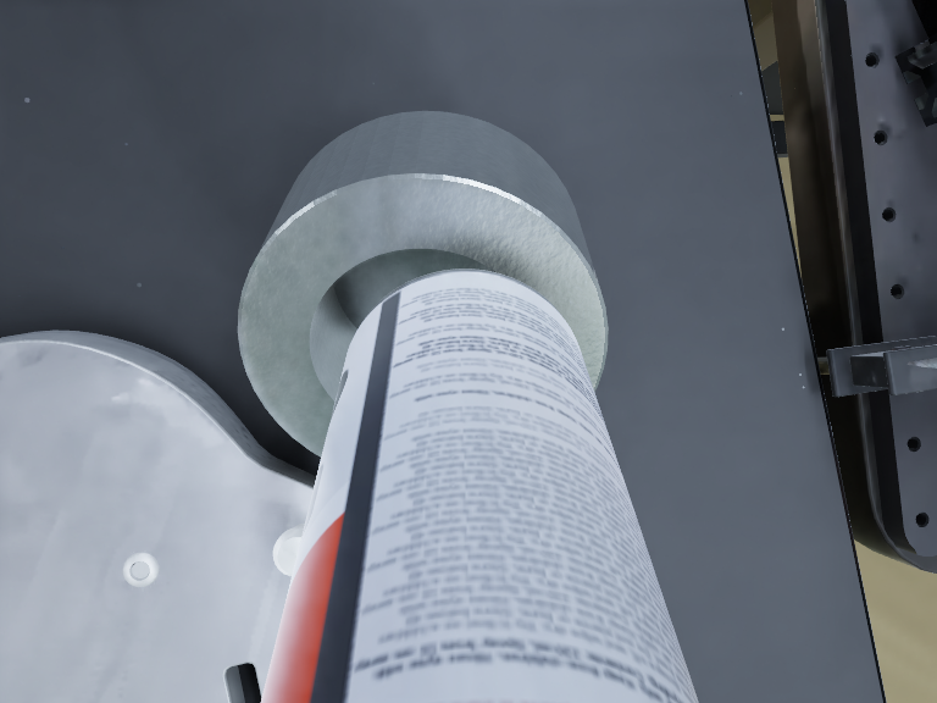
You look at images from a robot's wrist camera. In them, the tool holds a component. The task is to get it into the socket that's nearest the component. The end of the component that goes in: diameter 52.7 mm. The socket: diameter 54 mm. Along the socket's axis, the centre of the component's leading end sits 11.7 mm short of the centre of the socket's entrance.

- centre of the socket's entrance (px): [423, 351]
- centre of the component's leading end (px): [463, 375]
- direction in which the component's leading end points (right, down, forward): [-0.02, -0.47, 0.88]
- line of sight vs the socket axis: 33 degrees
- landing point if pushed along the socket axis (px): [463, 347]
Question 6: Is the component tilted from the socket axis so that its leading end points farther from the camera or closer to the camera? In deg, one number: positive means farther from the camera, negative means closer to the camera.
6
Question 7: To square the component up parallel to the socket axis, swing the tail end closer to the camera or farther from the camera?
farther
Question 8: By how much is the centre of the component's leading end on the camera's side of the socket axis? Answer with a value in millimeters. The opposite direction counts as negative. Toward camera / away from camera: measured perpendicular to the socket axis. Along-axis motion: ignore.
1.8
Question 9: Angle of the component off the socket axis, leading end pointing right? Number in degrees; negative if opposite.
-1
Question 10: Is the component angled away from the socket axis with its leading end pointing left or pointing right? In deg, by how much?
left, 1 degree
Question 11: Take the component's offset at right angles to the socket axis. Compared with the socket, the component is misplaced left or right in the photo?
Right
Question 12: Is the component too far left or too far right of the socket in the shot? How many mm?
Right, 9.4 mm
